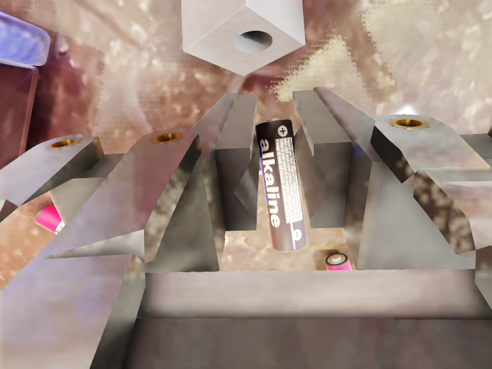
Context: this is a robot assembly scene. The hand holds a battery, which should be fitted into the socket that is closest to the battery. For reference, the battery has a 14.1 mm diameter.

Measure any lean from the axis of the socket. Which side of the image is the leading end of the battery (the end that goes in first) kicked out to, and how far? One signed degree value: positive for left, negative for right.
5°

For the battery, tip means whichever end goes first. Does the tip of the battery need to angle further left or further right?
Further right

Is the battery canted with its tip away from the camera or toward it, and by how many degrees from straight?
Tip toward the camera, 10°

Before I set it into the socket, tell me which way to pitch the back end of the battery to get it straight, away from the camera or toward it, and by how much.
Toward the camera by 10°
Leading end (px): (272, 119)
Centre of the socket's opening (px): (253, 42)
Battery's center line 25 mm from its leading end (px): (281, 183)
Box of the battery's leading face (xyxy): [255, 115, 290, 122]
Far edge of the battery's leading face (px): (272, 121)
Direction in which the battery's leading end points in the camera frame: [-0.15, -0.98, -0.09]
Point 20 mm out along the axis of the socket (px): (256, 92)
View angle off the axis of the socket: 59°
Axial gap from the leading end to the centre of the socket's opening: 30.7 mm
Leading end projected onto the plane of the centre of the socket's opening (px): (267, 42)
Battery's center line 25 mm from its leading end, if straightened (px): (276, 184)
